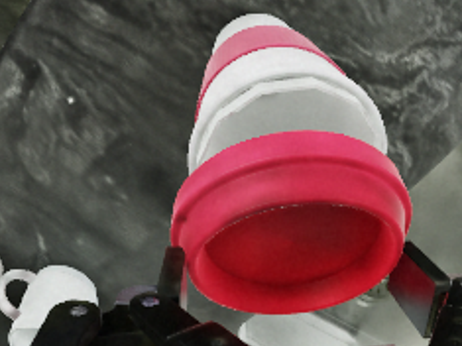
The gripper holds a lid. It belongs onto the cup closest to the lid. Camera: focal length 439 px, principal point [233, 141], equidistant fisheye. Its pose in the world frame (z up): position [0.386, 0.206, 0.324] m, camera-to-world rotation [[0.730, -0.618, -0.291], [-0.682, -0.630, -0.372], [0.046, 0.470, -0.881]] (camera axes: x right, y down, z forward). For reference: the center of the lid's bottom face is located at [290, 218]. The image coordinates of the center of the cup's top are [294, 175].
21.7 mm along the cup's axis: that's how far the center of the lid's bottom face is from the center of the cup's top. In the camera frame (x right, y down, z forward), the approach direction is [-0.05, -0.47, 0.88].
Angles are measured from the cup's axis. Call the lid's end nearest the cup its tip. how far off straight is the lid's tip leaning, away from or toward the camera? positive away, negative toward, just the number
-13°
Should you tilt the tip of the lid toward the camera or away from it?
away
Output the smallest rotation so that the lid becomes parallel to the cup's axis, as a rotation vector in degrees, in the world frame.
[-10, 10, 0]
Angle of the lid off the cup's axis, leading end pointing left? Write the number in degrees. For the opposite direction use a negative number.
-5
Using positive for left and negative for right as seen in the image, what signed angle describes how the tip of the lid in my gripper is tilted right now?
-5°
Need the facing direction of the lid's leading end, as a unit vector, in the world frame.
[0.18, 0.17, -0.97]
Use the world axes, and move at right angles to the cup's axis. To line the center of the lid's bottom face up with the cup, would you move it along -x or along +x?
+x
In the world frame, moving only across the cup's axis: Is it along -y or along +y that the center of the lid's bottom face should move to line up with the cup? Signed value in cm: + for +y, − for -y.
0.12
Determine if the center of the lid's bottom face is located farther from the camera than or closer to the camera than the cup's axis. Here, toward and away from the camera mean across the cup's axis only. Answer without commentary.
Farther
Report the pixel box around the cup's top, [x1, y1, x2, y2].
[198, 85, 383, 246]
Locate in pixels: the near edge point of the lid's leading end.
[262, 135]
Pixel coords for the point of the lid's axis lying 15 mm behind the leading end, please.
[294, 250]
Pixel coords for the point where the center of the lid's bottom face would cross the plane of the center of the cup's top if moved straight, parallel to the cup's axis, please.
[282, 187]
